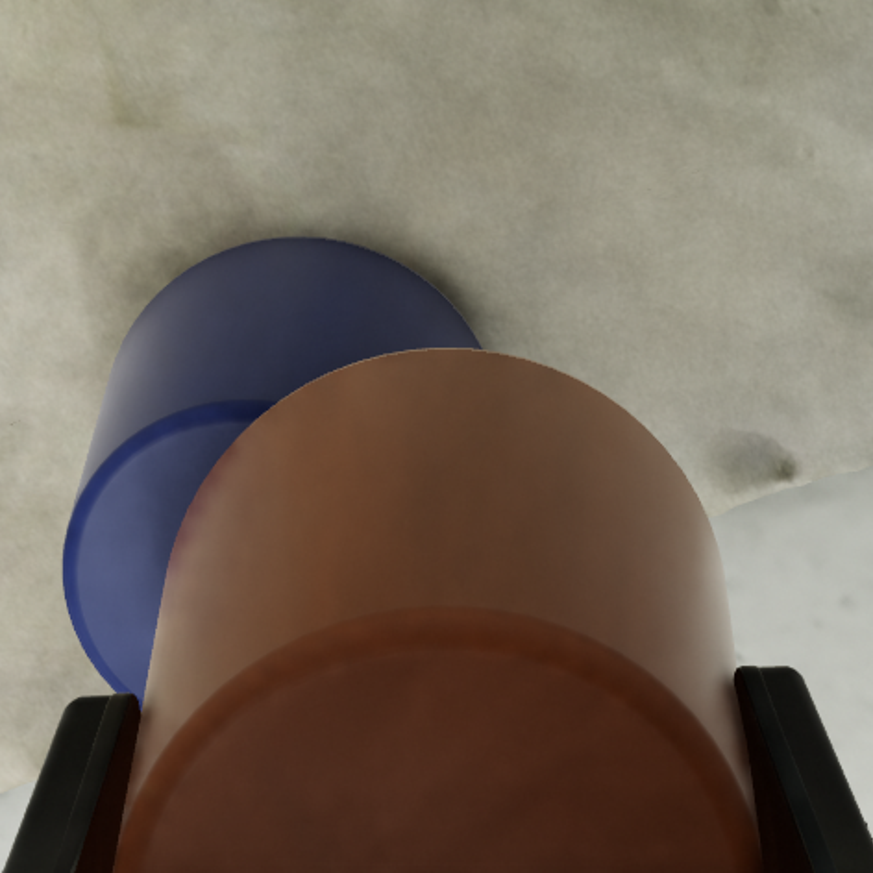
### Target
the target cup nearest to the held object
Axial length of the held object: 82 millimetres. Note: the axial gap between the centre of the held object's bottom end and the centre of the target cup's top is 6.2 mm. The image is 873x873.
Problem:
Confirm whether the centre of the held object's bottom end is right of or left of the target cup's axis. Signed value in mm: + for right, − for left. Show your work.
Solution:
Leading end at (449, 623), target cup at (251, 585)
Gap along the axis ≈ 6.2 mm
Pushed straight on, it lands at (449, 605)
Its miss has a component of 198.1 px right
Scale that way ≈ 7.03 px/mm
Offset = 198.1 / 7.03 = 28.2 mm
So: 28.2

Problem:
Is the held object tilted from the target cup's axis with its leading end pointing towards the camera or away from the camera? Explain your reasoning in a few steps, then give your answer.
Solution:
Leading end at (449, 623)
50 mm back along its center line: (446, 770)
If it were straight, that would be at (451, 818)
The difference has a component of 44.8 px towards the camera
At about 8.6 px/mm, that's 44.8 / 8.6 = 5.2 mm
Its rear end leans asin(5.2 / 50) = 6° that way, so its leading end points away from the camera
So: Away

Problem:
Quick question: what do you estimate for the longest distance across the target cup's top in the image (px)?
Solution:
375 px

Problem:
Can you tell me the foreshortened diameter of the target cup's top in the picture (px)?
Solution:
336 px

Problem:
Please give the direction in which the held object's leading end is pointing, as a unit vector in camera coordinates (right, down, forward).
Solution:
[-0.07, -0.17, 0.98]

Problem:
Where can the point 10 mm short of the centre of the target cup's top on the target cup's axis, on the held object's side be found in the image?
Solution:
(241, 613)

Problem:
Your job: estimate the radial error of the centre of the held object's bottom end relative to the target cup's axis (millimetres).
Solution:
28.2 mm
